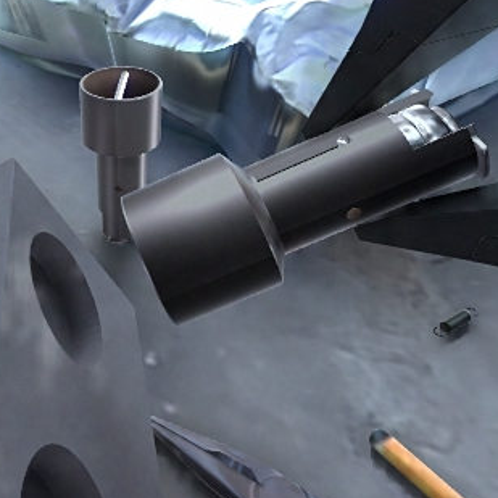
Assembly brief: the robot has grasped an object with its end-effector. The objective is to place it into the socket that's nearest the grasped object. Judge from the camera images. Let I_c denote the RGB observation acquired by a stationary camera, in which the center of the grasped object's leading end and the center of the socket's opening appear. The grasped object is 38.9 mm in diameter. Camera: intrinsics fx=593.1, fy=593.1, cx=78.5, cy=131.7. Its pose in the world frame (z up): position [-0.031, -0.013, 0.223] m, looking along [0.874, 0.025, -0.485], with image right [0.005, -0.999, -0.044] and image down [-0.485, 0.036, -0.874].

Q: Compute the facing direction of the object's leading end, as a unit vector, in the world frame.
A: [-0.11, 0.92, -0.38]

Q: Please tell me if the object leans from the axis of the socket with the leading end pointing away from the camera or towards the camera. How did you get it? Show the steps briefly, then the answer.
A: If it were straight, the object would be seen about 77° from end-on
It's seen about 84° from end-on
Its back end leans 84 - 77 = 7° away from the camera, so its leading end points towards the camera
So: towards

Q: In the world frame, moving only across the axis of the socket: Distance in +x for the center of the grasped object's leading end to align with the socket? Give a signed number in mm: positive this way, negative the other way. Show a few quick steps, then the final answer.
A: Move down in the image ≈ 0.4 mm, along [-0.64, -0.36, -0.68]
Move away from the camera ≈ -4.1 mm, along [0.77, -0.30, -0.57]
x: 0.4 × -0.64 + -4.1 × 0.77 = -3.4 mm
So: -3.4

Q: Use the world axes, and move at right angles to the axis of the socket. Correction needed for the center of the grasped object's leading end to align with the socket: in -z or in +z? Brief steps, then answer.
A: Move down in the image ≈ 0.4 mm, along [-0.64, -0.36, -0.68]
Move away from the camera ≈ -4.1 mm, along [0.77, -0.30, -0.57]
z: 0.4 × -0.68 + -4.1 × -0.57 = 2.1 mm
So: +z

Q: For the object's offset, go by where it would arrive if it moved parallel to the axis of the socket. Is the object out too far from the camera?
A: Yes

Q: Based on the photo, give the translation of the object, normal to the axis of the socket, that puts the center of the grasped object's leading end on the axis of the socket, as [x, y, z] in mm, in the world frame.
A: [-3.4, 1.0, 2.0]

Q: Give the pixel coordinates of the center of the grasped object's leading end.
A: (148, 259)

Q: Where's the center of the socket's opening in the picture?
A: (67, 297)

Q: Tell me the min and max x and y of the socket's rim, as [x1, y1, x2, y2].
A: [29, 232, 102, 368]

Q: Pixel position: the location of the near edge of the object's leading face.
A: (142, 262)

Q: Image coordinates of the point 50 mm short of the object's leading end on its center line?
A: (315, 188)

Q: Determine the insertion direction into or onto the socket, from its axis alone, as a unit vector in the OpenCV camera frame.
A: [-0.86, 0.44, 0.24]

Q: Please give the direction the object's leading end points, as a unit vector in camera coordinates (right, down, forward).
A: [-0.90, 0.42, 0.12]

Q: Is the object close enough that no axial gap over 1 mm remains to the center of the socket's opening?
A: no

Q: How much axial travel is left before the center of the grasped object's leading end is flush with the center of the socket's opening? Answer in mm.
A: 25.4 mm

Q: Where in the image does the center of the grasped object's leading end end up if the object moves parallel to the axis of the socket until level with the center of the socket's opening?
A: (72, 293)
